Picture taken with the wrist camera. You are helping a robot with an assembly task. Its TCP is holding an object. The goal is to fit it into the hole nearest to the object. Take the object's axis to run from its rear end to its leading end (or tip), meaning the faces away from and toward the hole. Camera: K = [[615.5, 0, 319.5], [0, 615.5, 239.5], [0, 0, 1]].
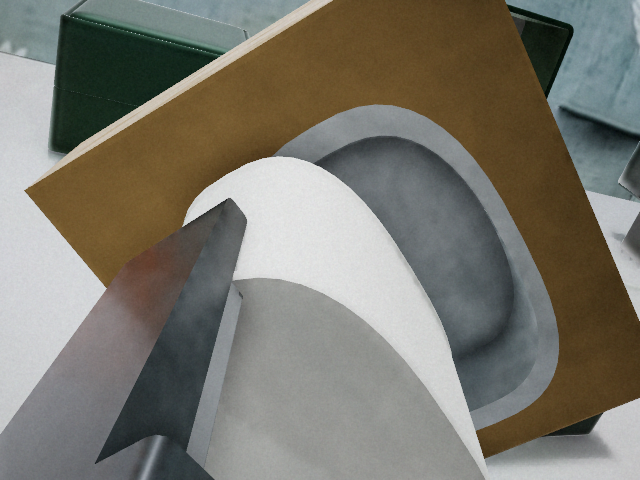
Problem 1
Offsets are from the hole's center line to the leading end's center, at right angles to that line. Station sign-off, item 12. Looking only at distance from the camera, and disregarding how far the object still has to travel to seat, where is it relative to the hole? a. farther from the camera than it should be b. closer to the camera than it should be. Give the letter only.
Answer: b
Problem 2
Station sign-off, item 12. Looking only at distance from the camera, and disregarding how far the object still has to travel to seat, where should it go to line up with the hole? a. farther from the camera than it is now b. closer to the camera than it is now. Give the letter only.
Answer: a
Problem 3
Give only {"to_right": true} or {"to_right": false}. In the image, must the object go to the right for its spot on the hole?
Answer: {"to_right": true}
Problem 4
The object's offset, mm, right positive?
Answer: -19.1 mm
